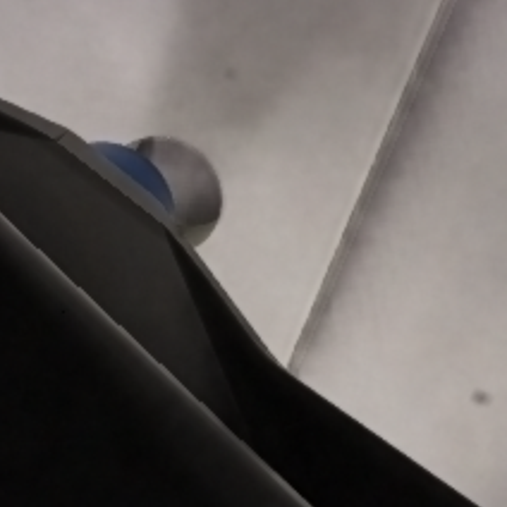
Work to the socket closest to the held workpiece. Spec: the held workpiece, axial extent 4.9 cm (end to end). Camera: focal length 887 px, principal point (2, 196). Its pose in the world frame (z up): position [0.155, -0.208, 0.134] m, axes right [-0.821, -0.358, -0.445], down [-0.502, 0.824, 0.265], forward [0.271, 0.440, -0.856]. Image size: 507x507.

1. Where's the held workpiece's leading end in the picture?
(103, 212)
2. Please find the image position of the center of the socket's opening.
(159, 196)
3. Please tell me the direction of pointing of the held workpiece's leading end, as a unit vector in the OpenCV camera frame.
[0.35, -0.19, 0.92]
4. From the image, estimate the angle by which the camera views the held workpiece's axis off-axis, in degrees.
18 degrees
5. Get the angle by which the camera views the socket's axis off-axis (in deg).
23 degrees
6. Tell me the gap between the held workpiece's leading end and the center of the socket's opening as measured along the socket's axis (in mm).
24.9 mm
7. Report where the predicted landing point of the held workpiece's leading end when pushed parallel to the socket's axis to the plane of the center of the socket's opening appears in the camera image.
(167, 161)
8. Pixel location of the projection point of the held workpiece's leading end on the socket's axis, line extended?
(95, 255)
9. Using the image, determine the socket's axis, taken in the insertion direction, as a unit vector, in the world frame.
[0.00, 0.00, -1.00]
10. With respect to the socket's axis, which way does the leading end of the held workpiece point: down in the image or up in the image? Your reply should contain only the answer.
down
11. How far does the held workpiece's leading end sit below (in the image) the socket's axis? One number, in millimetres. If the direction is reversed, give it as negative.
-5.2
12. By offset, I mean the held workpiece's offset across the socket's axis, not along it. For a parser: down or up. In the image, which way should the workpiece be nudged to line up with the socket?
down
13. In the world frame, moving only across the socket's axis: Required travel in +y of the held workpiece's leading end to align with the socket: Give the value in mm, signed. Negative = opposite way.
5.0
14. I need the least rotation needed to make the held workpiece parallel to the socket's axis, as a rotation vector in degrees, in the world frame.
[-7, 3, 0]
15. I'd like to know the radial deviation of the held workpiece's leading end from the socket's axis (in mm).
5.2 mm
